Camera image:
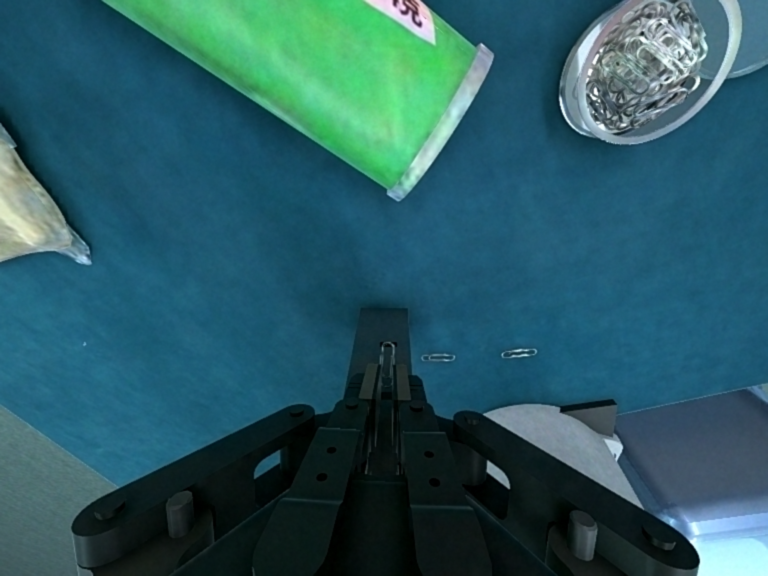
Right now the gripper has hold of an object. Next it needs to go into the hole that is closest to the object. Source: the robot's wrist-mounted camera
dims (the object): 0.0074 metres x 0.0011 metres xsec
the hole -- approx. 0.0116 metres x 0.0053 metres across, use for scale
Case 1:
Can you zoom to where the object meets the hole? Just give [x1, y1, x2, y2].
[350, 320, 450, 420]
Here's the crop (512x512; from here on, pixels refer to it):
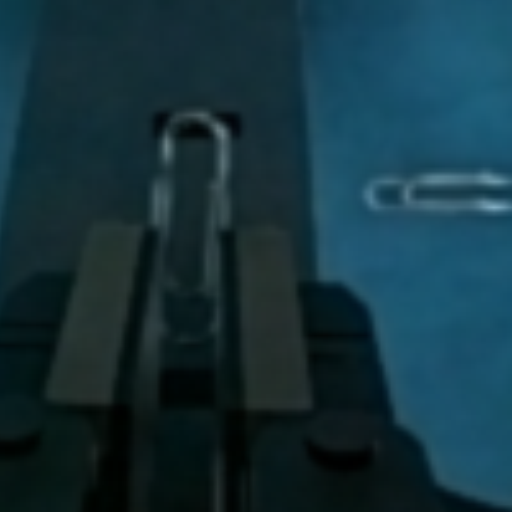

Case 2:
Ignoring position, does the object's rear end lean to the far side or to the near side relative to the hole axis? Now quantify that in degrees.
far side, 5.5°

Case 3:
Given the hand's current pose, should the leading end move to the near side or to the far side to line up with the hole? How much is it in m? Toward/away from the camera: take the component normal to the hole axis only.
near side, 0.002 m
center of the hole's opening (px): (187, 387)
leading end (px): (188, 346)
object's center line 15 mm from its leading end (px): (190, 225)
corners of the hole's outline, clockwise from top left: (131, 365), (244, 368), (244, 409), (128, 406)
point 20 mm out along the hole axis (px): (187, 240)
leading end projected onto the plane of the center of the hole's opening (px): (188, 375)
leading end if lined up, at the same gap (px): (187, 358)
